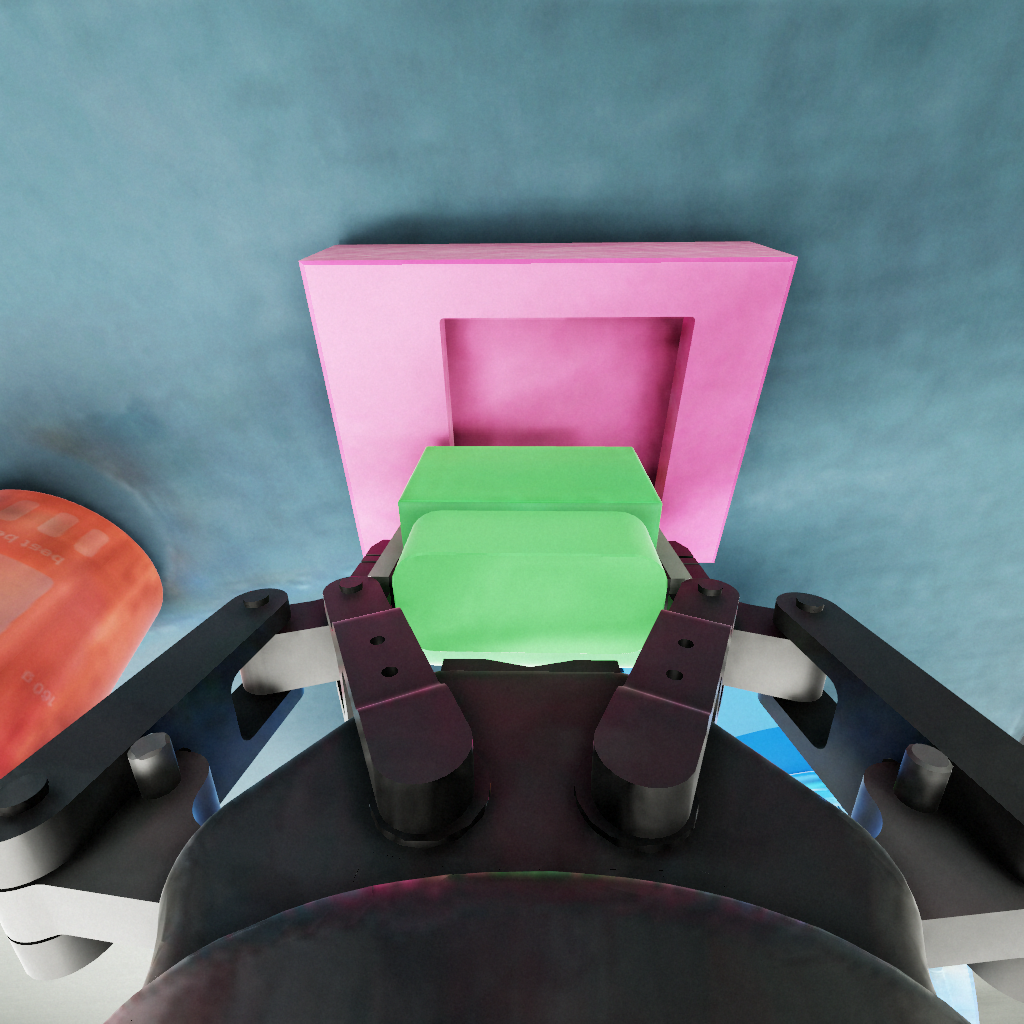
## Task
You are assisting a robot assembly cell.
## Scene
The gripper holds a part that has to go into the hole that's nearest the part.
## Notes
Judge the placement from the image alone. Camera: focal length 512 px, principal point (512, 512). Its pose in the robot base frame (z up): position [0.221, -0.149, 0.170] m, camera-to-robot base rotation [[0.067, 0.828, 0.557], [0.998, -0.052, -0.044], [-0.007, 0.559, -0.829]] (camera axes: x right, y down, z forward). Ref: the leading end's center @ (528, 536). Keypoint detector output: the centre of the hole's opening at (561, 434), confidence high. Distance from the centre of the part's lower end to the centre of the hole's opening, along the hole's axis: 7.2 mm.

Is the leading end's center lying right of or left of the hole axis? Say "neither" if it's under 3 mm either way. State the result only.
left

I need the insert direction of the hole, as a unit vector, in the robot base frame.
[0.00, 0.00, -1.00]

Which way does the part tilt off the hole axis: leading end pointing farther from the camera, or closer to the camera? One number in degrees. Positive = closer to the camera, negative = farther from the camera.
-7

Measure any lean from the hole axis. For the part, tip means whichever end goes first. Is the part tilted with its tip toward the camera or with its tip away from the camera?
It's tilted 7° with its tip away from the camera.

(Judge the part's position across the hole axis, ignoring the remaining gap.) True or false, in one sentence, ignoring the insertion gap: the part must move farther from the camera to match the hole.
False, it must not move farther from the camera.

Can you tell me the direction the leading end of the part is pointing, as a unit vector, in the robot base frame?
[0.12, 0.01, -0.99]

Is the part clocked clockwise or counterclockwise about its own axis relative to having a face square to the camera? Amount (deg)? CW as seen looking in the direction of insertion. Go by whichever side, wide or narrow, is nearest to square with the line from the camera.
0 deg

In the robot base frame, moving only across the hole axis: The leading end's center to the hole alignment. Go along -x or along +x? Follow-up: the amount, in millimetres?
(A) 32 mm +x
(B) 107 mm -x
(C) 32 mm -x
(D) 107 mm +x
C

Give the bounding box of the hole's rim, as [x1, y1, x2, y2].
[439, 316, 695, 525]

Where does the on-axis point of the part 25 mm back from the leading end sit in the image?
(528, 580)

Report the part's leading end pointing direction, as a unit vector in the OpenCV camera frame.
[0.03, -0.46, 0.89]

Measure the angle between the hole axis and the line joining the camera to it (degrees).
26

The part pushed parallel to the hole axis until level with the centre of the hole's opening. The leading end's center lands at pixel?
(527, 523)
